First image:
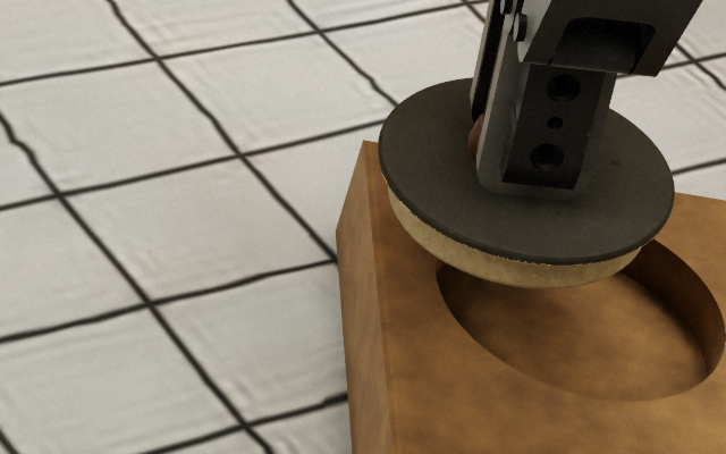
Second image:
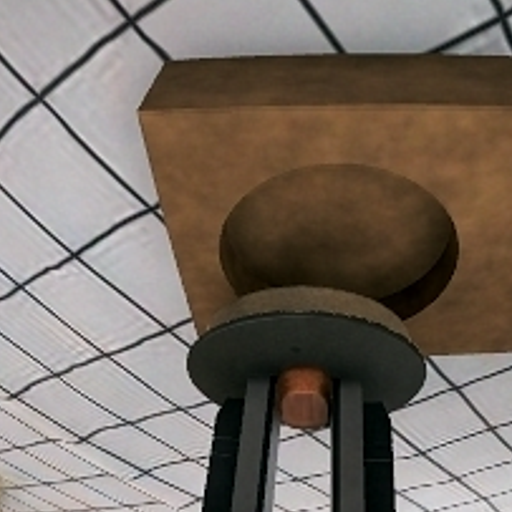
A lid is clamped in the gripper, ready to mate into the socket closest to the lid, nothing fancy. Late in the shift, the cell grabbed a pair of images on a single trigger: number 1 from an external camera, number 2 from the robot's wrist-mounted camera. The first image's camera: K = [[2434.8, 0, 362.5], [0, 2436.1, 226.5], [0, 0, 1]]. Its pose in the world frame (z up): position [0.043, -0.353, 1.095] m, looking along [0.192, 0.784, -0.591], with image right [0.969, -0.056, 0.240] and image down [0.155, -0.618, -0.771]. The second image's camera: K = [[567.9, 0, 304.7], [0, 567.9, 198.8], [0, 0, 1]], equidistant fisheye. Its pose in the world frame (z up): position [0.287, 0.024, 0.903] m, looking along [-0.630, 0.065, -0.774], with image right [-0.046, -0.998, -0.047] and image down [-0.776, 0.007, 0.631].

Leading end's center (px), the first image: (516, 207)
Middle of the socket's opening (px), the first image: (581, 297)
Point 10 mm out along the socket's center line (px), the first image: (595, 259)
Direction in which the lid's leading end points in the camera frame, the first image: [-0.15, 0.78, 0.61]
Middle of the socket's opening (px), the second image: (338, 261)
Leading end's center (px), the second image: (307, 344)
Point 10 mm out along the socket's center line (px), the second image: (338, 291)
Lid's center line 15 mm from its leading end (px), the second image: (305, 395)
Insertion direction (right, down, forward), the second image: [0.05, -0.63, 0.77]
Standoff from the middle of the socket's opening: 0.0138 m
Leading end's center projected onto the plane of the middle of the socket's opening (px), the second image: (309, 304)
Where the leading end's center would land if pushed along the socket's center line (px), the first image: (498, 259)
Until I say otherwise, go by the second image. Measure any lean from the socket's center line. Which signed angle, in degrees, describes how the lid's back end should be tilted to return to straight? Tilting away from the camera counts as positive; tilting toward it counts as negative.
-5°
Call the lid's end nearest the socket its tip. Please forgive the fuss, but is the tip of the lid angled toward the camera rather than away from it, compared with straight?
Yes
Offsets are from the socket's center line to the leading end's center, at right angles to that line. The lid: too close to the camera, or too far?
Too far
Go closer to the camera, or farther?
Closer.
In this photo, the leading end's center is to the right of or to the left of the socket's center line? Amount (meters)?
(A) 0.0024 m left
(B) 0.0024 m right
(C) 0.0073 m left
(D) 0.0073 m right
C
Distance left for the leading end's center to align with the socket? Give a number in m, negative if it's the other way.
-0.0073
